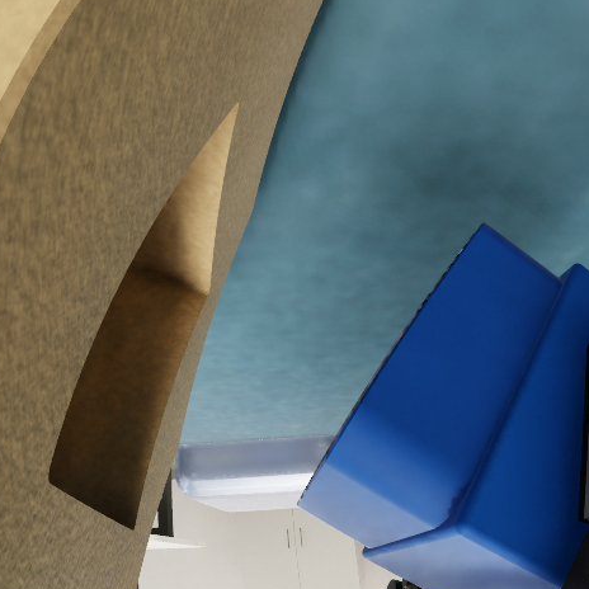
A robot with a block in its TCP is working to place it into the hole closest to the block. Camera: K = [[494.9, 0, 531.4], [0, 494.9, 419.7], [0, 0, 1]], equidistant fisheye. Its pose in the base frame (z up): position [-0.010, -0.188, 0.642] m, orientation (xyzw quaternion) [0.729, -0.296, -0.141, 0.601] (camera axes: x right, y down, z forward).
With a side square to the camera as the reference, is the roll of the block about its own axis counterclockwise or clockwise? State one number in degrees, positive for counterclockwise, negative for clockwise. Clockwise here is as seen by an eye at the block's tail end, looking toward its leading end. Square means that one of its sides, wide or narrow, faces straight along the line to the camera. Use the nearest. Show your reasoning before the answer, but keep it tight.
Across its leading end, its midline runs from [306, 488] to [437, 282]
Square to the camera, that would run from [306, 486] to [454, 259]
So it's rolled about 28° clockwise
So: -28
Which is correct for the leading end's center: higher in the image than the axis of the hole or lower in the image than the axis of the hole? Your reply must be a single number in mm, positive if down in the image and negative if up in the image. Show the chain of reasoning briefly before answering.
Leading end at [377, 370], hole at [156, 344]
Gap along the axis ≈ 45.5 mm
Pushed straight in, it lands at [176, 303]
Its miss has a component of 44.8 px up in the image
Scale that way ≈ 5.25 px/mm
Offset = 44.8 / 5.25 = 8.5 mm
So: -8.5
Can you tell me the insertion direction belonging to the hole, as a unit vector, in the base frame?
[-0.28, 0.92, -0.26]
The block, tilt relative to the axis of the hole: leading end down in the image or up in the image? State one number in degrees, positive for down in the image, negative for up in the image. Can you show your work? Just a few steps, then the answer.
Leading end at [377, 370]
50 mm back along its center line: [558, 487]
If it were straight, that would be at [562, 431]
The difference has a component of 53.7 px down in the image
At about 4.03 px/mm, that's 53.7 / 4.03 = 13.3 mm
Its tail end leans asin(13.3 / 50) = 15° that way, so its leading end points up in the image
So: -15
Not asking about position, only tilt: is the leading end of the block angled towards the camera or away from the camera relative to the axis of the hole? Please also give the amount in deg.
11° away
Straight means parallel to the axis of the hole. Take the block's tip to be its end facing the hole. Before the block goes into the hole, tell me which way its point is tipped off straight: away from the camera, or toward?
Away
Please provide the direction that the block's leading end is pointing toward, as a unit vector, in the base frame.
[-0.30, 0.78, -0.55]
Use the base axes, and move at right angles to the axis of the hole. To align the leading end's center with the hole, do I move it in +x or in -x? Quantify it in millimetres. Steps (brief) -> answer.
Move down in the image ≈ 8.5 mm, along [-0.46, 0.11, 0.88]
Move away from the camera ≈ -6.6 mm, along [-0.84, -0.37, -0.40]
x: 8.5 × -0.46 + -6.6 × -0.84 = 1.6 mm
So: 1.6 mm +x
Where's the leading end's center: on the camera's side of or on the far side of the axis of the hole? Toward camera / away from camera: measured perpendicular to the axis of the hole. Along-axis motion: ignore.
far side
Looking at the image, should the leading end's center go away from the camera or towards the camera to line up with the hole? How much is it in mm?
6.6 mm towards
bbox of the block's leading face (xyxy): [292, 207, 494, 510]
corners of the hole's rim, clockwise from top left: [240, 99], [209, 291], [134, 531], [46, 481]
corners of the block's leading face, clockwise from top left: [494, 207], [292, 510], [331, 448], [399, 335]
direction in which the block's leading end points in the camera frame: [-0.78, -0.53, -0.32]
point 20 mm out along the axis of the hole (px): [250, 374]
